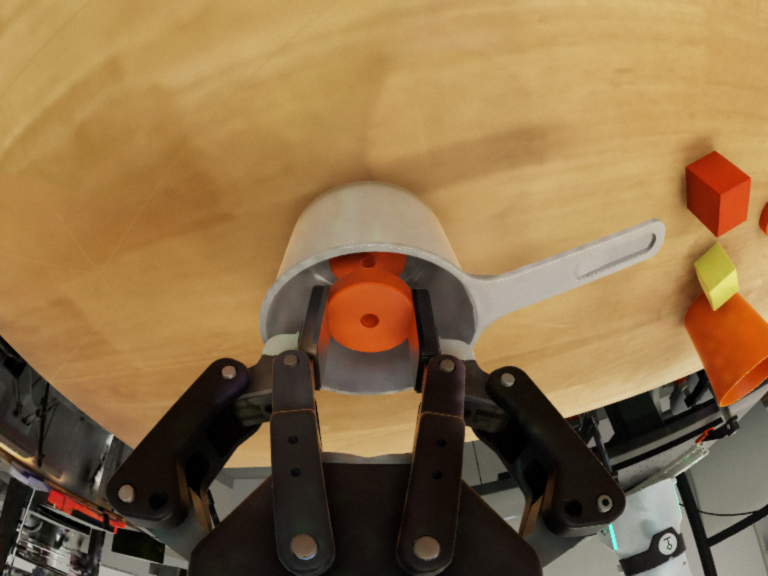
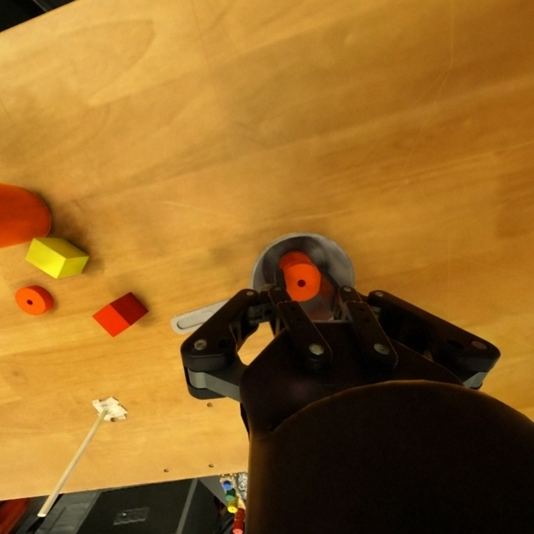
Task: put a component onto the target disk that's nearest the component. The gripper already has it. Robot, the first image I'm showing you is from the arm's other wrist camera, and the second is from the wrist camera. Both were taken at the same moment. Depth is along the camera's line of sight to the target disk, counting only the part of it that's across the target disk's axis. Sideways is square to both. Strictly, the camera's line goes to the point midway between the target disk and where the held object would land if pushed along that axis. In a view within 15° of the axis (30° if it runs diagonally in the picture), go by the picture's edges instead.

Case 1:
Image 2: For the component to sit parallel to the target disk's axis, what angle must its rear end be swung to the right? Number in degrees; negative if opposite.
0
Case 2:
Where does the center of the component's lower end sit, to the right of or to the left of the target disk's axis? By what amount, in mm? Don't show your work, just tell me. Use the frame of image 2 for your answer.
Left, 0.1 mm
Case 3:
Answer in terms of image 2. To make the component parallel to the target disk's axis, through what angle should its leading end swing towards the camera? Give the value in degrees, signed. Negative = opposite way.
-7
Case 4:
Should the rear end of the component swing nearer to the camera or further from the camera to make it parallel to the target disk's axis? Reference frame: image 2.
Nearer
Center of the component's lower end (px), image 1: [370, 305]
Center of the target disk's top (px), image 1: [367, 261]
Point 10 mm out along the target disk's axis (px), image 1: [368, 275]
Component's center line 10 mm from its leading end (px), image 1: [369, 321]
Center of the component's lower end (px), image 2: [299, 278]
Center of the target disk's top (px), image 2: [296, 269]
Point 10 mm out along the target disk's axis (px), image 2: [297, 272]
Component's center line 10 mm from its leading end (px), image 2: [301, 283]
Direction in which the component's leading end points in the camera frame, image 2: [-0.02, -0.37, 0.93]
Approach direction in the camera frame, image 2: [0.04, -0.28, 0.96]
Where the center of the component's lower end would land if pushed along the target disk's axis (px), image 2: [295, 269]
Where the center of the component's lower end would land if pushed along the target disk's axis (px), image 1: [368, 261]
